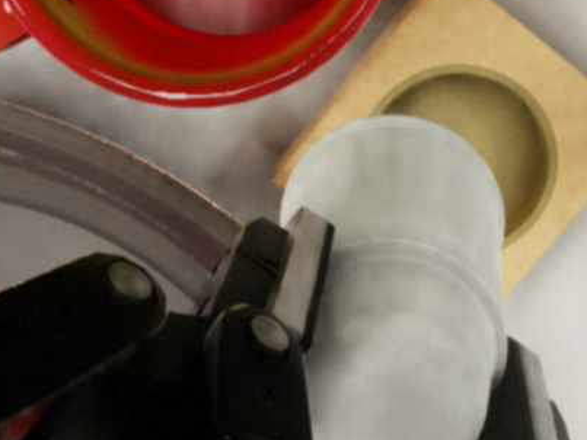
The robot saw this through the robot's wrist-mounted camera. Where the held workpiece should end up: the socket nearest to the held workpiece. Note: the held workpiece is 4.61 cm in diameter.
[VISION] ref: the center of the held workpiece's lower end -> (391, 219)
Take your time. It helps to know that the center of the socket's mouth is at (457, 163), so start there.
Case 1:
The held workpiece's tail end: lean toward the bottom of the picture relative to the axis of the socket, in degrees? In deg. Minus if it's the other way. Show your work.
Leading end at (391, 219)
50 mm back along its center line: (387, 345)
If it were straight, that would be at (406, 315)
The difference has a component of 31.8 px toward the bottom of the picture
At about 5.95 px/mm, that's 31.8 / 5.95 = 5.3 mm
Its tail end leans asin(5.3 / 50) = 6° that way, so its leading end points toward the top of the picture
=> 6
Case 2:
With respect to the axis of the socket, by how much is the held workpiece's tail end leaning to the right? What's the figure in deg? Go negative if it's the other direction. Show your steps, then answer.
Leading end at (391, 219)
50 mm back along its center line: (387, 345)
If it were straight, that would be at (406, 315)
The difference has a component of 17.8 px to the left
At about 6.29 px/mm, that's 17.8 / 6.29 = 2.8 mm
Its tail end leans asin(2.8 / 50) = 3° that way, so its leading end points to the right
=> -3
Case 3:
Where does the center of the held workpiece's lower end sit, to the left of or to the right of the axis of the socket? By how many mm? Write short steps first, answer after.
Leading end at (391, 219), socket at (457, 163)
Gap along the axis ≈ 65.2 mm
Pushed straight in, it lands at (380, 146)
Its miss has a component of 76.3 px to the left
Scale that way ≈ 3.67 px/mm
Offset = 76.3 / 3.67 = 20.8 mm
=> 20.8 mm left
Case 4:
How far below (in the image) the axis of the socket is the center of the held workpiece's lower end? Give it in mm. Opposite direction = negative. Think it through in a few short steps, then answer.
Leading end at (391, 219), socket at (457, 163)
Gap along the axis ≈ 65.2 mm
Pushed straight in, it lands at (380, 146)
Its miss has a component of 17.3 px toward the top of the picture
Scale that way ≈ 3.58 px/mm
Offset = 17.3 / 3.58 = 4.8 mm
=> -4.8
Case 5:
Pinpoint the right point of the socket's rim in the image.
(549, 164)
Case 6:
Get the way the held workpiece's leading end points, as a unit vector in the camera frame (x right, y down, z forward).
[0.07, -0.26, 0.96]
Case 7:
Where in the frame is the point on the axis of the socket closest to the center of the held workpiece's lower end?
(491, 241)
